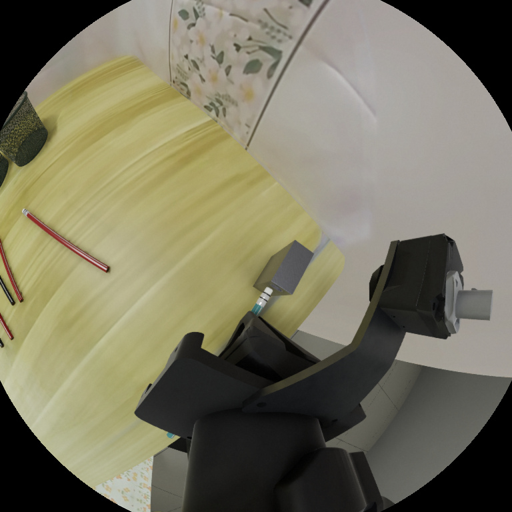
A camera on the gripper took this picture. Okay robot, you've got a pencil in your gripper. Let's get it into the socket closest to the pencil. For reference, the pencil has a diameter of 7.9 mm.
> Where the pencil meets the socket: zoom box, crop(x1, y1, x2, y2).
crop(230, 230, 330, 330)
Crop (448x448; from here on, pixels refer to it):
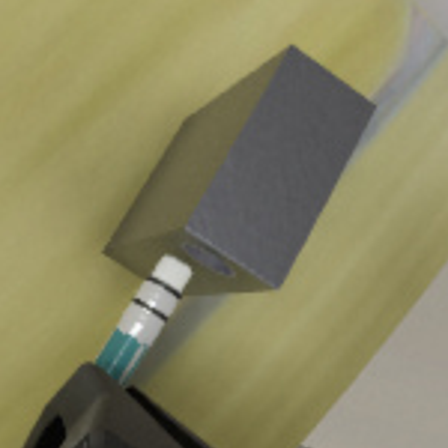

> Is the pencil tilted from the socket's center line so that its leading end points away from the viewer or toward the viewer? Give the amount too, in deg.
toward, 3°

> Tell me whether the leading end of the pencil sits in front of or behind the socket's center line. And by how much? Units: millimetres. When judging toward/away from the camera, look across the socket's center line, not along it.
Hard to tell from this view: probably between 5.0 mm in front and 7.0 mm behind. I'd look again from closer, or from another side.

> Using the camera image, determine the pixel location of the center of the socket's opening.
(208, 260)

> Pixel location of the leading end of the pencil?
(178, 262)

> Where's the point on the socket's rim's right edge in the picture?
(231, 273)

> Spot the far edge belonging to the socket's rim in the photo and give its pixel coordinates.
(205, 264)

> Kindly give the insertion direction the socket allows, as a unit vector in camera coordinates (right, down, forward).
[0.52, -0.80, 0.30]

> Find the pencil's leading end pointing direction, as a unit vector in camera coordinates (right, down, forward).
[0.53, -0.81, 0.26]

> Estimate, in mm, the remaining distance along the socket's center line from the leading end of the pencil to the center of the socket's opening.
3.0 mm

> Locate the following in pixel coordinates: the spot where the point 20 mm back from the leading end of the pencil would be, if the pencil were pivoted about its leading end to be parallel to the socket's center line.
(125, 350)

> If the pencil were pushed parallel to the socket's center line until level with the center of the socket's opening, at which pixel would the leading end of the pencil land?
(186, 249)
